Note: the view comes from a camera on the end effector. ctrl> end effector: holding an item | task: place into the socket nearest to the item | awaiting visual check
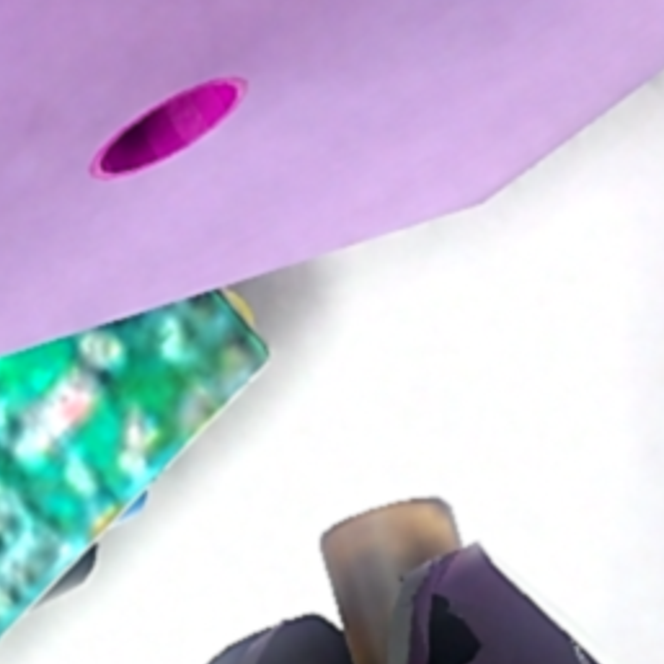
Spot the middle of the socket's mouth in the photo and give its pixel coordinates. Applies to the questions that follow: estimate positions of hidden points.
[169, 129]
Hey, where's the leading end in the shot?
[383, 520]
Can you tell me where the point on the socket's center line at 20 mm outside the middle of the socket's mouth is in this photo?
[385, 502]
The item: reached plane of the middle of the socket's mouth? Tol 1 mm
no
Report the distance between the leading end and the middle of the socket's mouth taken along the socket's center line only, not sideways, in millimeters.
20.6 mm
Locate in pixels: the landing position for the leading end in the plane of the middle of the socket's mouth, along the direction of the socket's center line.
[166, 146]
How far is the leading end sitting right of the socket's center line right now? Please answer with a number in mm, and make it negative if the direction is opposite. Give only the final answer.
-0.5
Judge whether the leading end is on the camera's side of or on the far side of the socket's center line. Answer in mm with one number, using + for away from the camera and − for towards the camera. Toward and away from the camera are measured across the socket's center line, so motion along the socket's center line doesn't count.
+2.2
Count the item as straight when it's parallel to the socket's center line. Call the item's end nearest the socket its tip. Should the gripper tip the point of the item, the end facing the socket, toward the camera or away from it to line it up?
Toward the camera
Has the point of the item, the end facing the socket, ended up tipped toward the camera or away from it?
Away from it
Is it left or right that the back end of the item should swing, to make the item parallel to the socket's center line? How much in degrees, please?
right, 13 degrees
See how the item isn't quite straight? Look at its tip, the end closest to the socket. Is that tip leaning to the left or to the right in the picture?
Right
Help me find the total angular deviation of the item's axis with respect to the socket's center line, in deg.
17 degrees
